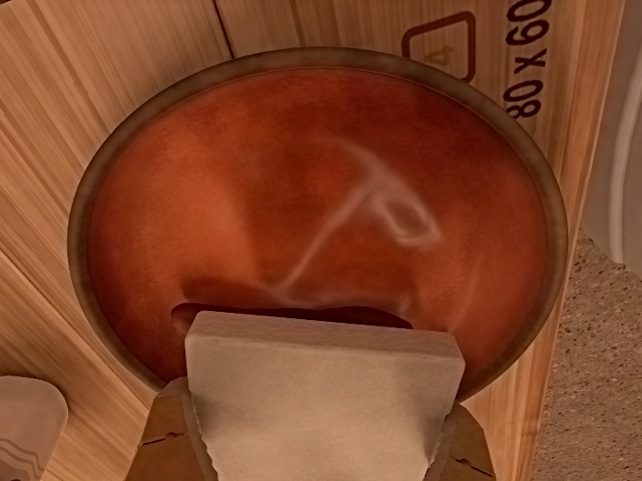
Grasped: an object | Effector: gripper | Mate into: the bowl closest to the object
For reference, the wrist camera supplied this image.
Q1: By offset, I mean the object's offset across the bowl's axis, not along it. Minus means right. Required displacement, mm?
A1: 2.6 mm
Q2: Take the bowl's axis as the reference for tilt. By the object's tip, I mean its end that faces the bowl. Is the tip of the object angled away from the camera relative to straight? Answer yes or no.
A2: yes
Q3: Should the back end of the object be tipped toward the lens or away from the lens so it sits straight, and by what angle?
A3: Away from the lens, 13°
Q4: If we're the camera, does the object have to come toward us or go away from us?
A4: toward us
